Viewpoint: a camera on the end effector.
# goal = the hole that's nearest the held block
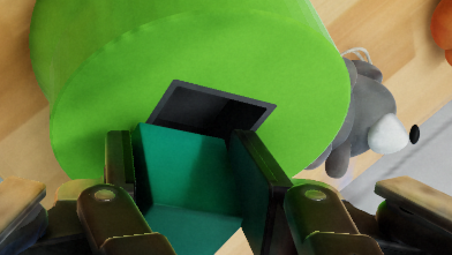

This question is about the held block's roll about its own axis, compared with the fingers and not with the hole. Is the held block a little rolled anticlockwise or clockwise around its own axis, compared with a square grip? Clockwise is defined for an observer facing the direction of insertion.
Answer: clockwise
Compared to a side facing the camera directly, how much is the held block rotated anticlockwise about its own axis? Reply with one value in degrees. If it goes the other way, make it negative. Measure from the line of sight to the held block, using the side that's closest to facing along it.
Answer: -32.5
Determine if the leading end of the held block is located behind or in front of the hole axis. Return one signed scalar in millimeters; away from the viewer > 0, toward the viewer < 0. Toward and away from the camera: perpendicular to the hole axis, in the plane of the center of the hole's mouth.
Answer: 8.3
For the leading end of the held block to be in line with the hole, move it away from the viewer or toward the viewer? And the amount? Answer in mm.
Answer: 8.3 mm toward
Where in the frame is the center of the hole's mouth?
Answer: x=198, y=130
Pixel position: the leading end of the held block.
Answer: x=162, y=159
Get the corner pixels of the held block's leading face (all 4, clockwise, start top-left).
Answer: x=138, y=120, x=224, y=138, x=182, y=192, x=102, y=179
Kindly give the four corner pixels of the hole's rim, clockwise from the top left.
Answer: x=177, y=85, x=268, y=108, x=217, y=168, x=133, y=151
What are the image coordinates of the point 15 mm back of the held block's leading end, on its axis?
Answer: x=170, y=198
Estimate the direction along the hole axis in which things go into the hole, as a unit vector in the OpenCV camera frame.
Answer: [-0.06, -0.71, 0.70]
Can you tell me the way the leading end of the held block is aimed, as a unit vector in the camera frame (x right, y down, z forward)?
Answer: [-0.08, -0.70, 0.70]
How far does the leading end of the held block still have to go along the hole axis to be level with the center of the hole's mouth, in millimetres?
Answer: 1.6 mm
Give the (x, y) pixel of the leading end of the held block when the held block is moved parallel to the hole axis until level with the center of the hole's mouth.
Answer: x=161, y=155
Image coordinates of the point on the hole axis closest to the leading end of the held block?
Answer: x=199, y=134
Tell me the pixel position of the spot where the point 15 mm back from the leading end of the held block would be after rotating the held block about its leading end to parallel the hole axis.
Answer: x=169, y=199
